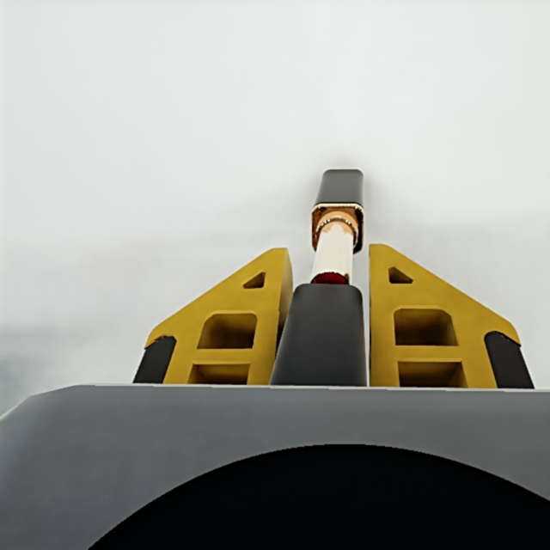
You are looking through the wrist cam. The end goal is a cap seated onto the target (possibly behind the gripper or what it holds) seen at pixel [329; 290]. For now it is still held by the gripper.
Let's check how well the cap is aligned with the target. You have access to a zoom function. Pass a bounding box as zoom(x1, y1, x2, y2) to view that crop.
zoom(240, 240, 450, 450)
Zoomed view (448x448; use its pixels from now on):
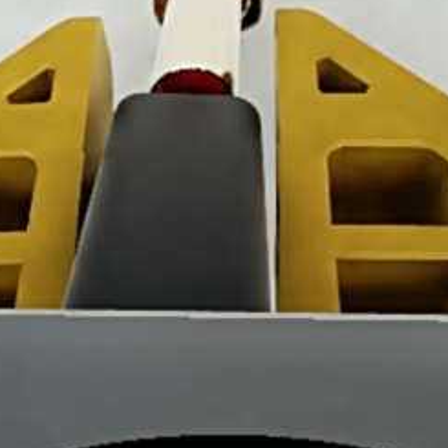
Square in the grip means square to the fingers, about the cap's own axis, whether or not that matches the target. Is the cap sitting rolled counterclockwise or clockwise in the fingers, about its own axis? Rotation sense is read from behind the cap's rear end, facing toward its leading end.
clockwise
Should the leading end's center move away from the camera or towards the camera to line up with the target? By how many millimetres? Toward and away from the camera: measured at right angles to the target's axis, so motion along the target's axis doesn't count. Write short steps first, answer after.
Leading end at (185, 161), target at (191, 106)
Gap along the axis ≈ 3.5 mm
Pushed straight on, it lands at (187, 145)
Its miss has a component of 38.8 px away from the camera
Scale that way ≈ 8.61 px/mm
Offset = 38.8 / 8.61 = 4.5 mm
Answer: towards, 4.5 mm
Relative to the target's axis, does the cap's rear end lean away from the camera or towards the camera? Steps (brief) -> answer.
If it were straight, the cap would be seen about 29° from end-on
It's seen about 25° from end-on
Its rear end leans 29 - 25 = 4° towards the camera, so its leading end points away from the camera
Answer: towards
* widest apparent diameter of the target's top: 91 px
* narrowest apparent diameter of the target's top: 80 px
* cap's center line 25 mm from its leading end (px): (172, 292)
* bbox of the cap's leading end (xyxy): [112, 91, 263, 230]
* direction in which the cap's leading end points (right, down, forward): [0.13, -0.35, 0.93]
